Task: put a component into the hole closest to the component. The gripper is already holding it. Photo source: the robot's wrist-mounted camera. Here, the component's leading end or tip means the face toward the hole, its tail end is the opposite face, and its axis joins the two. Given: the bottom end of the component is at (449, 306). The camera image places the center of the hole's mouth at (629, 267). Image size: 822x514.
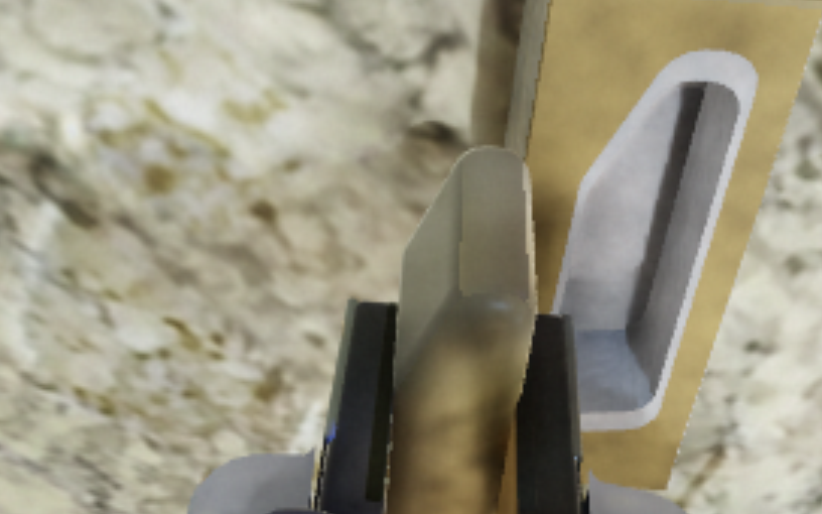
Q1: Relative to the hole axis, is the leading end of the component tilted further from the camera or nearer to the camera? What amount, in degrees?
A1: nearer, 1 degree
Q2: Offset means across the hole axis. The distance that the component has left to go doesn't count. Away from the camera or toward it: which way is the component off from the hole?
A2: away
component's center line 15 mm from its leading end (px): (444, 392)
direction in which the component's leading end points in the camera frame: [0.07, -0.66, 0.74]
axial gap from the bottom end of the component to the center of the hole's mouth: 1.9 mm
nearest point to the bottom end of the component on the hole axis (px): (630, 277)
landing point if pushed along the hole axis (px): (450, 296)
